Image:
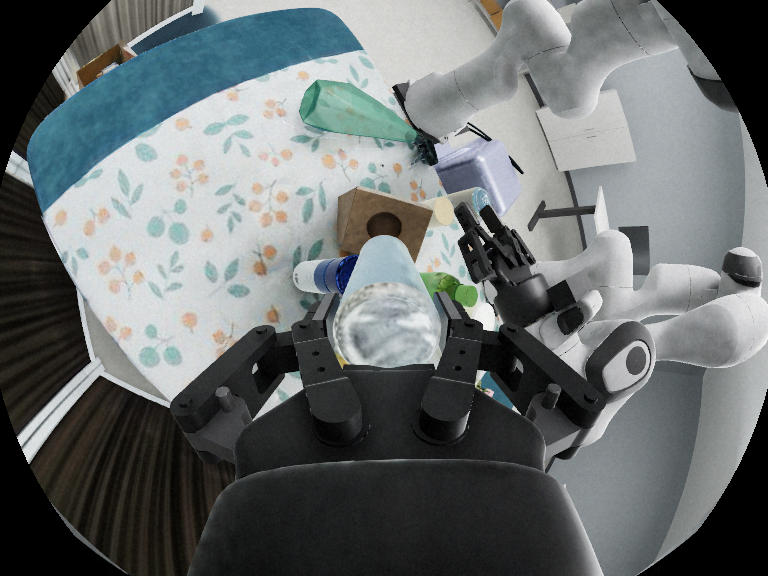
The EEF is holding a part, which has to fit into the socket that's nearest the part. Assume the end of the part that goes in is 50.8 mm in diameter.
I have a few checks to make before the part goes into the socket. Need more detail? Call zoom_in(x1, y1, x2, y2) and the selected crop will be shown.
zoom_in(200, 160, 480, 440)
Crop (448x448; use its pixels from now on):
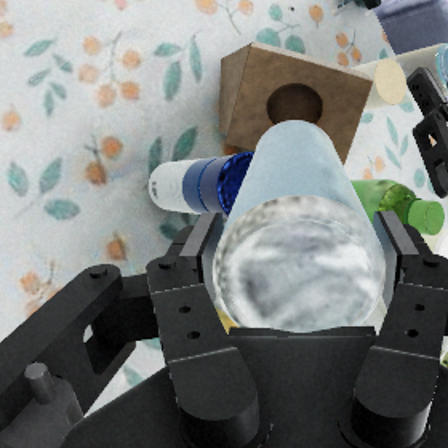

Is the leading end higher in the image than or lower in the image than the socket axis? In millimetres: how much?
0.4 mm higher

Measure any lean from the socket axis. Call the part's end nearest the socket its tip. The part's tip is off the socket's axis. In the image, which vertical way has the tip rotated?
Down

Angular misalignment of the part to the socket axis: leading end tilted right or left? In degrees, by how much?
0°

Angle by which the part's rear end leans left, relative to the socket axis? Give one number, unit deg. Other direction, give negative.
0

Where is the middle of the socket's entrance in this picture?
(294, 112)

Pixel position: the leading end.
(295, 160)

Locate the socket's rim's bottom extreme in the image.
(294, 140)

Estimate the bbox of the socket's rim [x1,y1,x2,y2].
[264, 83, 324, 140]

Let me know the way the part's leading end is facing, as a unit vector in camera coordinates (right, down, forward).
[-0.01, -0.35, 0.94]

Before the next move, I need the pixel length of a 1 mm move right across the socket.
1.1

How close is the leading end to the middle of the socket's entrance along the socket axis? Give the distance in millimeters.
Unclear from nearly end-on: probably 93 to 133 mm. A side view would help.

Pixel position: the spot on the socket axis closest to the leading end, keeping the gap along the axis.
(296, 160)

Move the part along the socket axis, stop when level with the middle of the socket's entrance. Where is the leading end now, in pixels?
(294, 112)
